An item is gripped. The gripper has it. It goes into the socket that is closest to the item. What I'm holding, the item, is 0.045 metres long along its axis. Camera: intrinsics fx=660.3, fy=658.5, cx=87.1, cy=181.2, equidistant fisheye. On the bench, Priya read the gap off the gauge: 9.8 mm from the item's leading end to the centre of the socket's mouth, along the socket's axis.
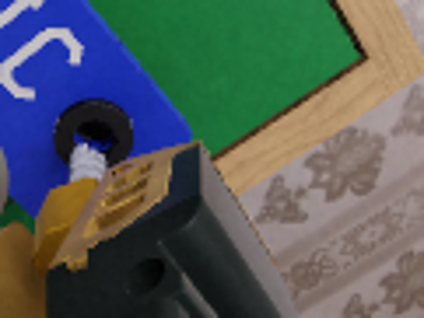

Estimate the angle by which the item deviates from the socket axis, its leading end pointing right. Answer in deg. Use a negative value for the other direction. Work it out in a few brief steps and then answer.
Leading end at [87, 157]
20 mm back along its center line: [87, 198]
If it were straight, that would be at [88, 195]
The difference has a component of 0.6 px left
At about 3.88 px/mm, that's 0.6 / 3.88 = 0.2 mm
Its rear end leans asin(0.2 / 20) = 1° that way, so its leading end points right
Answer: 1
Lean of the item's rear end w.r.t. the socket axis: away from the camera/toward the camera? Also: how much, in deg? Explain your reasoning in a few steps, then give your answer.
If it were straight, the item would be seen about 29° from end-on
It's seen about 33° from end-on
Its rear end leans 33 - 29 = 4° away from the camera, so its leading end points toward the camera
Answer: away, 4°
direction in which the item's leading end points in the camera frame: [-0.01, -0.57, 0.82]
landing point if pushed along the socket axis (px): [87, 141]
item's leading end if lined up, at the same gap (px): [94, 156]
